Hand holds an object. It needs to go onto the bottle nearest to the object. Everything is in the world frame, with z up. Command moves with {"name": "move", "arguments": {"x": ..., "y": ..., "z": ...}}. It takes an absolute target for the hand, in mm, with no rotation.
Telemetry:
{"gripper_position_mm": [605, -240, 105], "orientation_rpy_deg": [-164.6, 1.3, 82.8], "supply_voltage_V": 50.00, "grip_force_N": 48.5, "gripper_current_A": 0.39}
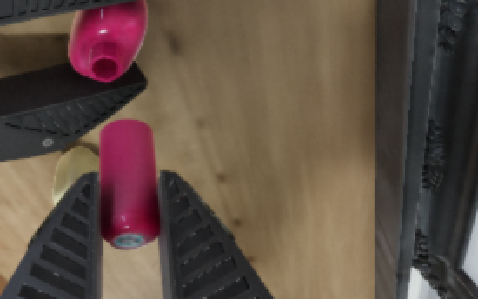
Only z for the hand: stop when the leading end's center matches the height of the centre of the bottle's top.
{"name": "move", "arguments": {"x": 605, "y": -240, "z": 72}}
